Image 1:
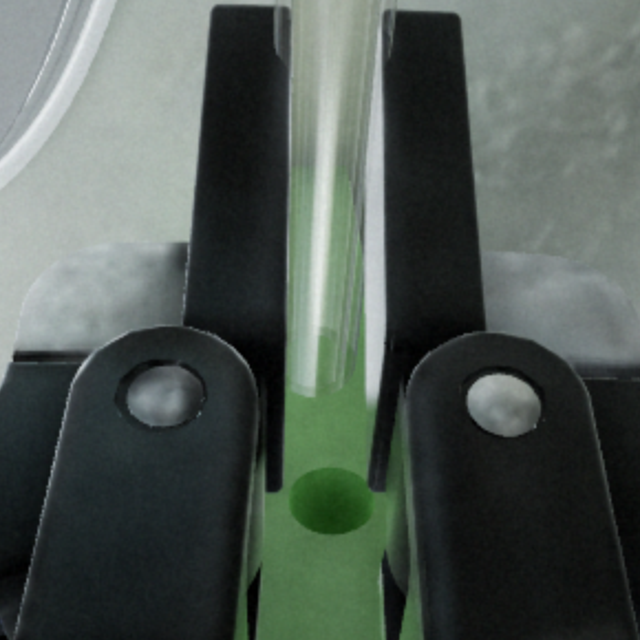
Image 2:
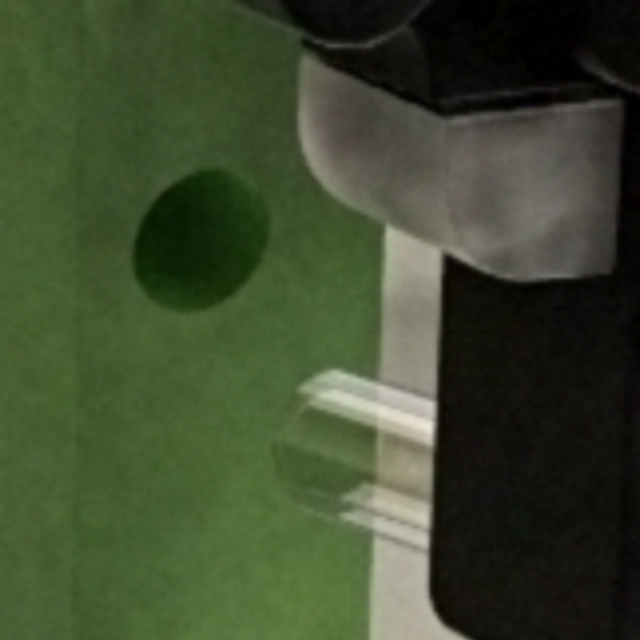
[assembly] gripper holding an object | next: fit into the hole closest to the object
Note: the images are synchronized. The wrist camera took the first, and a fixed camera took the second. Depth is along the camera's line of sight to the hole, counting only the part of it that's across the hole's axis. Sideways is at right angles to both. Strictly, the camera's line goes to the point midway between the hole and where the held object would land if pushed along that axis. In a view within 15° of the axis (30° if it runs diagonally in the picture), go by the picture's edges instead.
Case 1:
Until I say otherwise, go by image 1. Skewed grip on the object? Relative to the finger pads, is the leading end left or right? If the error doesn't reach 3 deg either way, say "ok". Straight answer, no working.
ok

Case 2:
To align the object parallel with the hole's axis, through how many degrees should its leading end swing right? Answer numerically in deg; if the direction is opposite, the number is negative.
1

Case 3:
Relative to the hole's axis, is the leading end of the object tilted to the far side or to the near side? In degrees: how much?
far side, 15 deg

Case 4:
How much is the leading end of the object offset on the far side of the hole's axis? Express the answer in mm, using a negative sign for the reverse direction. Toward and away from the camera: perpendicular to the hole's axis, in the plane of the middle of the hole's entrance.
8.1

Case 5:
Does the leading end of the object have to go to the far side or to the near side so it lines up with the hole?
near side
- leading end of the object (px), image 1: [313, 361]
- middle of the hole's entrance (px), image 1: [331, 500]
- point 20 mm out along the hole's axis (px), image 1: [338, 382]
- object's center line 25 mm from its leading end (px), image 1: [321, 234]
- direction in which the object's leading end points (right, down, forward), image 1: [-0.04, 0.56, 0.83]
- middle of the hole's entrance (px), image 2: [201, 241]
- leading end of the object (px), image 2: [335, 442]
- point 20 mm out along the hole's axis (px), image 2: [351, 365]
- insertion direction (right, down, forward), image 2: [-0.49, -0.47, 0.74]
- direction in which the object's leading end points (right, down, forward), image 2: [-0.49, -0.22, 0.84]
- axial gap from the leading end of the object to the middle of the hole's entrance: 15.2 mm
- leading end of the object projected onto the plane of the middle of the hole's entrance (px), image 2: [223, 347]
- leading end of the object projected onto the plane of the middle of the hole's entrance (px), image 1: [310, 449]

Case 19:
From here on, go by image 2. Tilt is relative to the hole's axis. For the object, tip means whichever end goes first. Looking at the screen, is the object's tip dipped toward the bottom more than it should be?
Yes

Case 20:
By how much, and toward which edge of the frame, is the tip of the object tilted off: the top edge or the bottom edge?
11° toward the bottom edge
